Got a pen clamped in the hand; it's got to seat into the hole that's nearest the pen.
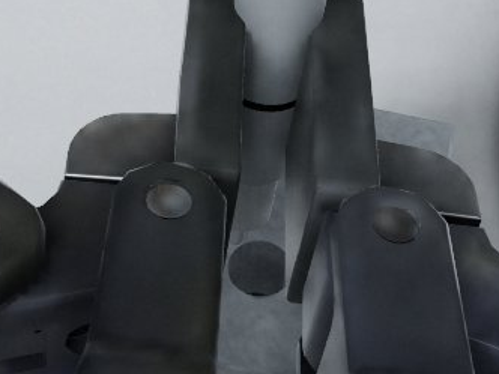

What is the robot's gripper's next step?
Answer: Tilt the pen's back end 4 degrees left and 10 degrees closer to the camera, pivoting on its leading end. Shift the pen 4.4 mm right and 0.6 mm closer to the camera. Then push it straight in.
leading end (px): x=233, y=242
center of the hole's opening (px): x=259, y=268
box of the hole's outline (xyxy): [227, 241, 291, 296]
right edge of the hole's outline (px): x=292, y=271
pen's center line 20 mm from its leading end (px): x=249, y=150
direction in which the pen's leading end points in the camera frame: [-0.10, 0.74, 0.66]
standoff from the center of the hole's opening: 6.2 mm
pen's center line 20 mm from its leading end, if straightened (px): x=238, y=168
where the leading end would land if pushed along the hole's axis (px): x=232, y=262
